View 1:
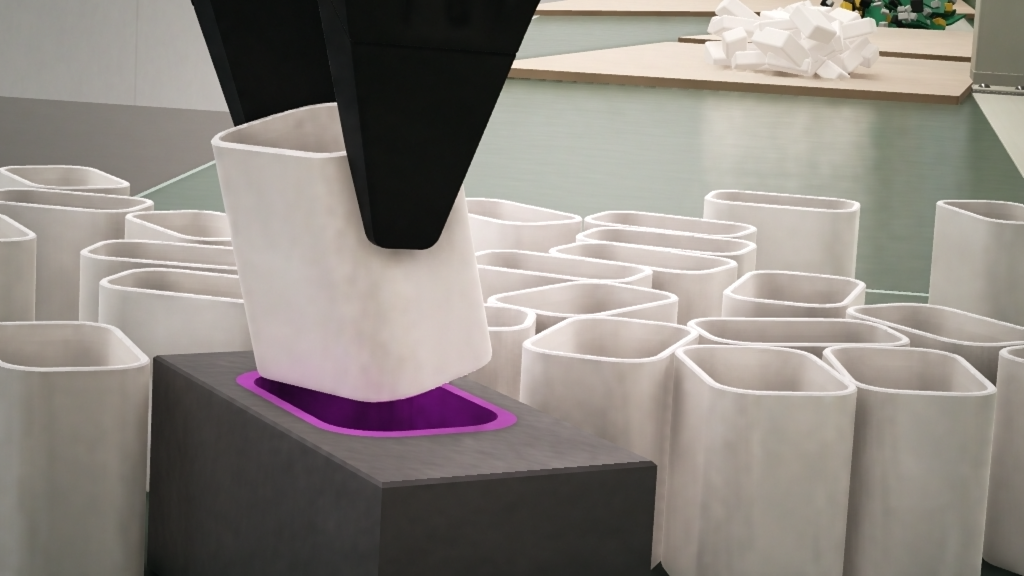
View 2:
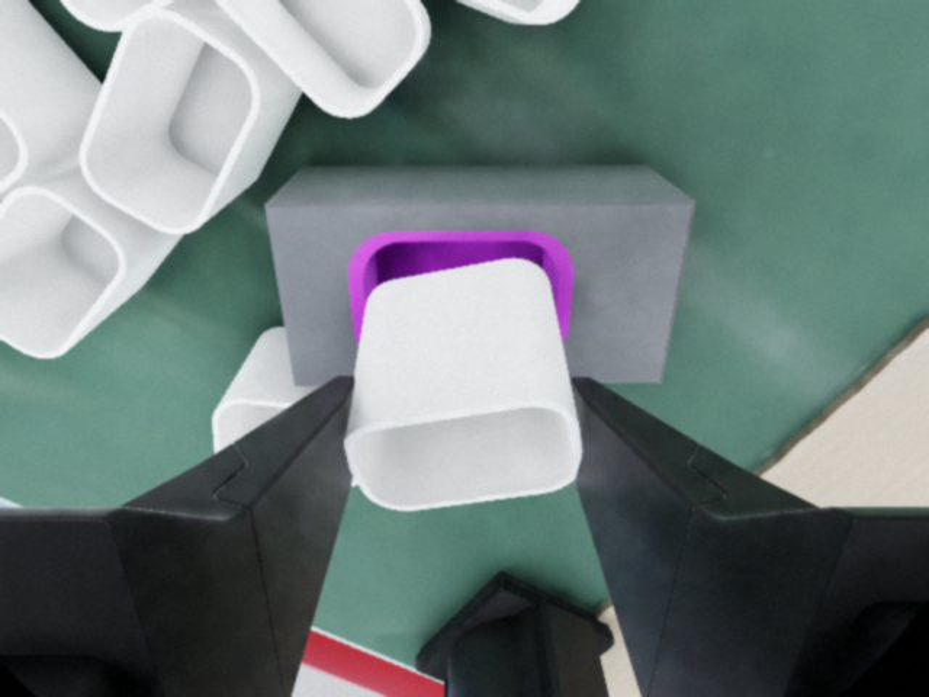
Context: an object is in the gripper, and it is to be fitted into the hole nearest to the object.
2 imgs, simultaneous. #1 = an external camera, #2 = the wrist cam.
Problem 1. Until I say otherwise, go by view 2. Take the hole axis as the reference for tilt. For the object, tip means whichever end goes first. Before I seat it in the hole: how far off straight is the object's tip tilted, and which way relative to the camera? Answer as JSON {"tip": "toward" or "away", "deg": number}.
{"tip": "toward", "deg": 14}
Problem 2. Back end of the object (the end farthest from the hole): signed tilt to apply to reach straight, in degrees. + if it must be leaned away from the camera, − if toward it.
-14°
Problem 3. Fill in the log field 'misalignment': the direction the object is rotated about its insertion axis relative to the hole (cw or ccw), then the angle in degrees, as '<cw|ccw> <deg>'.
ccw 12
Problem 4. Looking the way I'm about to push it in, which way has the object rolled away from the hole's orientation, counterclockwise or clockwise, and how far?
Counterclockwise, 12°.
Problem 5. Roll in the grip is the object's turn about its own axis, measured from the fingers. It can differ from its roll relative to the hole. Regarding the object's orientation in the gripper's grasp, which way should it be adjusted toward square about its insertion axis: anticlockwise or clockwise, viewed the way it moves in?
Clockwise
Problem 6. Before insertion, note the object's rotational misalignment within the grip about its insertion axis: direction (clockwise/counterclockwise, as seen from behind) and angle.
Counterclockwise, 13°
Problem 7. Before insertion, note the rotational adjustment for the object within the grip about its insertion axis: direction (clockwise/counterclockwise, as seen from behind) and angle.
Clockwise, 13°
